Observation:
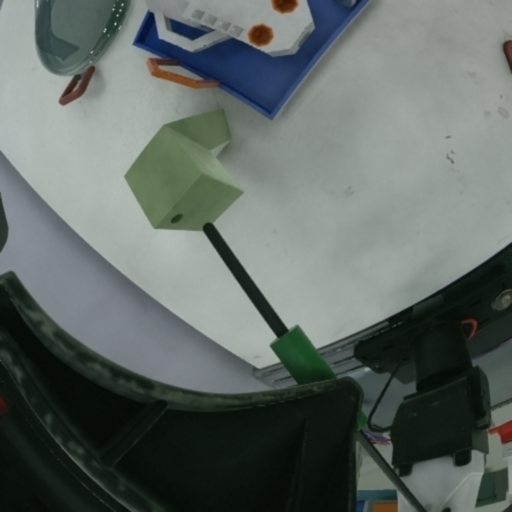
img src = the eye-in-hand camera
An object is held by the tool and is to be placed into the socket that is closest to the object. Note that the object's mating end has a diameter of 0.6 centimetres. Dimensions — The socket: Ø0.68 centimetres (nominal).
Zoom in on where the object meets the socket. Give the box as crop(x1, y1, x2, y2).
crop(150, 180, 250, 280)
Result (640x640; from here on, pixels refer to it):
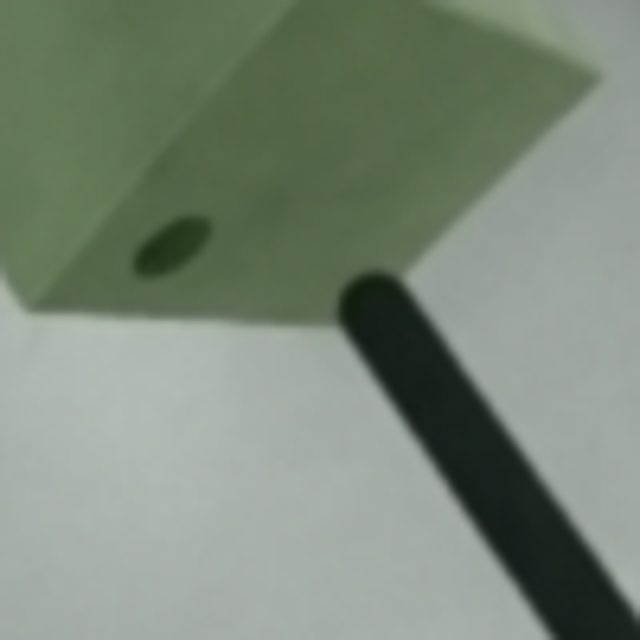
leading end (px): (356, 281)
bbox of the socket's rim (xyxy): [132, 215, 212, 279]
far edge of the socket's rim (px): (185, 263)
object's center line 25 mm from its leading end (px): (540, 549)
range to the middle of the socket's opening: 12.0 cm
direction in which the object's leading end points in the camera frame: [-0.58, -0.79, 0.23]
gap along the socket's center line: 9.2 mm
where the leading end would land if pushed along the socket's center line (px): (292, 193)
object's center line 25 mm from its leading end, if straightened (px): (551, 546)

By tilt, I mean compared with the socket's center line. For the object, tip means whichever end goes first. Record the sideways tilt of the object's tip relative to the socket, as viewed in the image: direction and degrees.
Right, 2°

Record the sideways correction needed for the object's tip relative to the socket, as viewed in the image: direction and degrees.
Left, 2°

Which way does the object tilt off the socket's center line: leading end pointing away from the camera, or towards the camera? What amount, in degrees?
away, 3°

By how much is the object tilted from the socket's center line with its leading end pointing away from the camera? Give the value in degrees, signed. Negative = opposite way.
3

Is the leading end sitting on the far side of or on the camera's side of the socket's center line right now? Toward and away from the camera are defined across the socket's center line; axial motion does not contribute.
far side

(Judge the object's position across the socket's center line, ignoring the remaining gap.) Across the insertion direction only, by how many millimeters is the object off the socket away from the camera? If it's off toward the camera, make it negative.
+4.1 mm
